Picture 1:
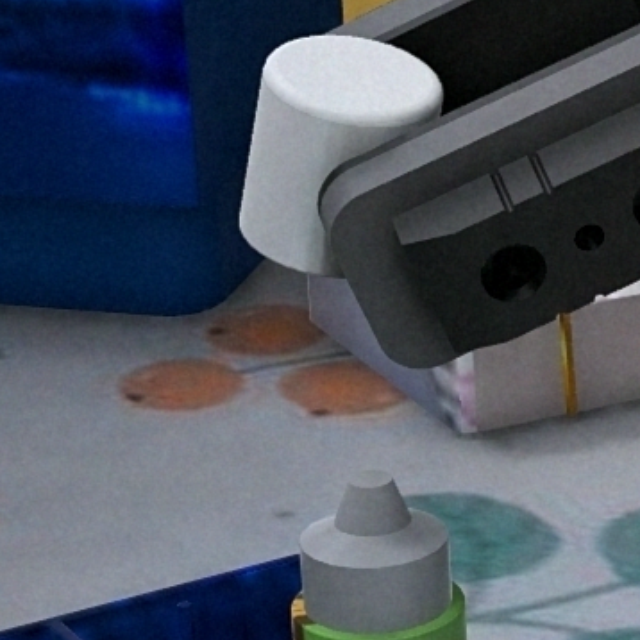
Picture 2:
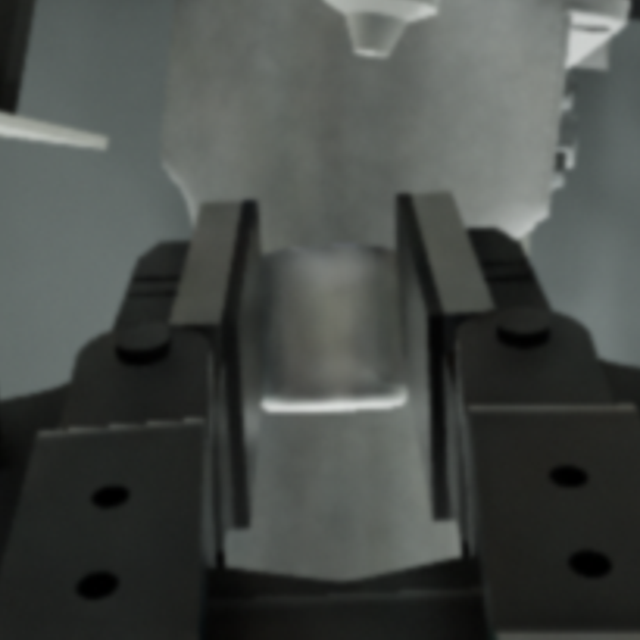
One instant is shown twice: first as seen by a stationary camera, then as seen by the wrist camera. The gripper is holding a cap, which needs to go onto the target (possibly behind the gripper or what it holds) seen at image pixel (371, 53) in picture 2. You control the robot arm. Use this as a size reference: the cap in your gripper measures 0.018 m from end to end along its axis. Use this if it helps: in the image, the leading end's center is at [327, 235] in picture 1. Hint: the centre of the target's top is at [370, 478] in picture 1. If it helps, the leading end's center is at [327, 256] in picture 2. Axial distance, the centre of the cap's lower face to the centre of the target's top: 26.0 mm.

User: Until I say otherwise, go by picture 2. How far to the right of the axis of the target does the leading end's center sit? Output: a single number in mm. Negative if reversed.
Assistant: -2.2
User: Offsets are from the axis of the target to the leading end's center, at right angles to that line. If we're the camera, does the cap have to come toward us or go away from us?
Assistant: toward us
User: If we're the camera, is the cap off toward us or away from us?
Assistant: away from us
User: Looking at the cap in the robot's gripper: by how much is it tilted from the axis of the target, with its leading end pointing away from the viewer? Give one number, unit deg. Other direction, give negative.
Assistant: 10
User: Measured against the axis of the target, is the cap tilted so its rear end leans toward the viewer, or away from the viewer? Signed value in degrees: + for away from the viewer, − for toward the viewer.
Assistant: -10
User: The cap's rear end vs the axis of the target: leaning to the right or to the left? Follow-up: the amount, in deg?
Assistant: right, 10°
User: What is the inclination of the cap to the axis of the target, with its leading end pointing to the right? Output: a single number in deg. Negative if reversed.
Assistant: -10
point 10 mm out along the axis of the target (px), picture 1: [364, 387]
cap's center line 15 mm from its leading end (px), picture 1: [350, 103]
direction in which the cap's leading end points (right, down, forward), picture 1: [-0.17, 0.88, 0.45]
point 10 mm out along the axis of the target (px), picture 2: [361, 131]
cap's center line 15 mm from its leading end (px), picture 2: [333, 379]
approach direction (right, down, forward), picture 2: [0.14, -0.98, 0.16]
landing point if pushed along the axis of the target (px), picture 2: [354, 53]
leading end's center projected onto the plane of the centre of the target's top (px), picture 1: [342, 473]
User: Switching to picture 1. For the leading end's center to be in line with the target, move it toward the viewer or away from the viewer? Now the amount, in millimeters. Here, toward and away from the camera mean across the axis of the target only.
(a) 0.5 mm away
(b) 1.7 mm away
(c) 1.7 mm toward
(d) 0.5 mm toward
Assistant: c
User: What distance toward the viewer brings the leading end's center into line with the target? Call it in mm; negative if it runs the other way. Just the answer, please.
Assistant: 1.7
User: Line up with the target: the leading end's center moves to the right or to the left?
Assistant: right
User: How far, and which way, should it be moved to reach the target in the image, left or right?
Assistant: 2.8 mm right
